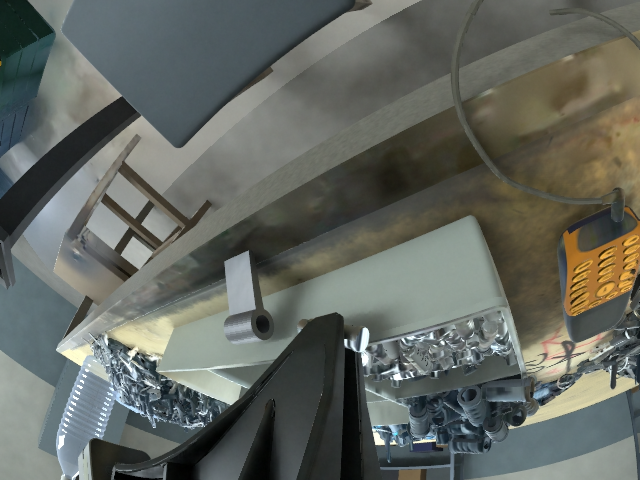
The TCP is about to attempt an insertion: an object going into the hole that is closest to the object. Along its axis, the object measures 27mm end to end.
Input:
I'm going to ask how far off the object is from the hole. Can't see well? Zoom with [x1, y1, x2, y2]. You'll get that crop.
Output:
[230, 230, 430, 430]
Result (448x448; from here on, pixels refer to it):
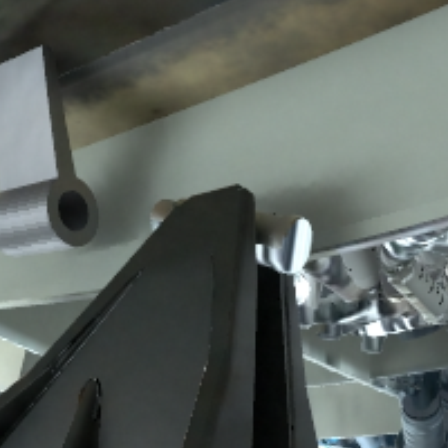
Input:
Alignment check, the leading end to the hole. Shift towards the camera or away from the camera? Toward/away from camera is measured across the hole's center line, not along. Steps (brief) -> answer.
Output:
Leading end at (161, 216), hole at (73, 210)
Gap along the axis ≈ 26.8 mm
Pushed straight in, it lands at (53, 236)
Its miss has a component of 24.8 px towards the camera
Scale that way ≈ 3.54 px/mm
Offset = 24.8 / 3.54 = 7.0 mm
So: Away
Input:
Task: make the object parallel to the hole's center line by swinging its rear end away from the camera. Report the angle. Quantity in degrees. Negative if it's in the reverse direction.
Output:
7
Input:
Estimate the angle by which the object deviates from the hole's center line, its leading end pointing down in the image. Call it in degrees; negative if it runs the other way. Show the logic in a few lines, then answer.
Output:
Leading end at (161, 216)
20 mm back along its center line: (258, 237)
If it were straight, that would be at (262, 195)
The difference has a component of 40.3 px down in the image
At about 6.43 px/mm, that's 40.3 / 6.43 = 6.3 mm
Its rear end leans asin(6.3 / 20) = 18° that way, so its leading end points up in the image
So: -18
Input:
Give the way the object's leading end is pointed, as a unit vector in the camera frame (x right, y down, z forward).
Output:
[-0.78, 0.02, 0.63]
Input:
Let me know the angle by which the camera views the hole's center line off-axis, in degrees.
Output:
46°
